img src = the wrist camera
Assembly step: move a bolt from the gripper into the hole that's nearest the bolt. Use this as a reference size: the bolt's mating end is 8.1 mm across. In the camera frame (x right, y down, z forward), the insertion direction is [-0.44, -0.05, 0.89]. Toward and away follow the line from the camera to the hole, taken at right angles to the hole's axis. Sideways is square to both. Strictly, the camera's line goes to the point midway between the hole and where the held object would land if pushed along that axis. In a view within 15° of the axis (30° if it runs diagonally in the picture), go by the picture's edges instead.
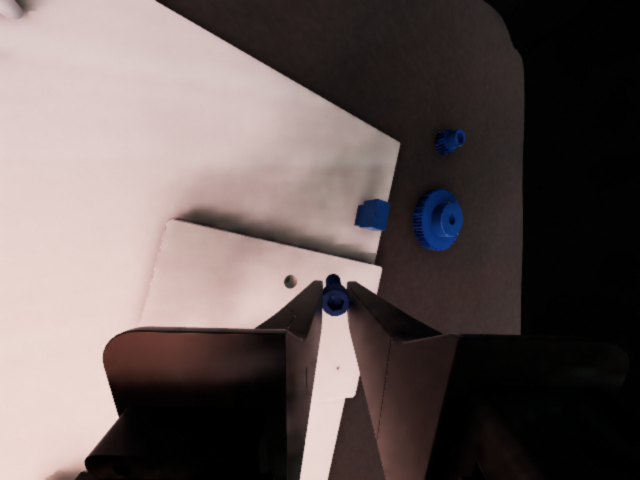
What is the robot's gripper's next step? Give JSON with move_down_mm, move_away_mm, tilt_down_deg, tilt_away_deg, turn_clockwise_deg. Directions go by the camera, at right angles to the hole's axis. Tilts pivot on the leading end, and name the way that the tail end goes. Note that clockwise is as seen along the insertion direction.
{"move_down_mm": 12.5, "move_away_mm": -8.7, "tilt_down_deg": -20, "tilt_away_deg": 21, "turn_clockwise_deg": 0}

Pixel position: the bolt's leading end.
(333, 280)

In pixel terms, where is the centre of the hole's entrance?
(290, 281)

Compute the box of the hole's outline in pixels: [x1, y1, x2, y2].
[284, 274, 297, 288]

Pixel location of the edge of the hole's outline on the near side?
(285, 278)

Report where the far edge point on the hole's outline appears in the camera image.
(296, 284)

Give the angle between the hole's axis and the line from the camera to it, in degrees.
23°

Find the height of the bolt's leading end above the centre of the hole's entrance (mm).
31.7 mm

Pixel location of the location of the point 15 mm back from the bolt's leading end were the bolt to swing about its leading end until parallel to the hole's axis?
(347, 286)

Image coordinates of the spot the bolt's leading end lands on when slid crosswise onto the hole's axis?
(310, 294)

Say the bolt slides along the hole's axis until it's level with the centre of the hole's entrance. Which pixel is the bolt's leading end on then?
(310, 270)

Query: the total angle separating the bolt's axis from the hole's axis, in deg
28°
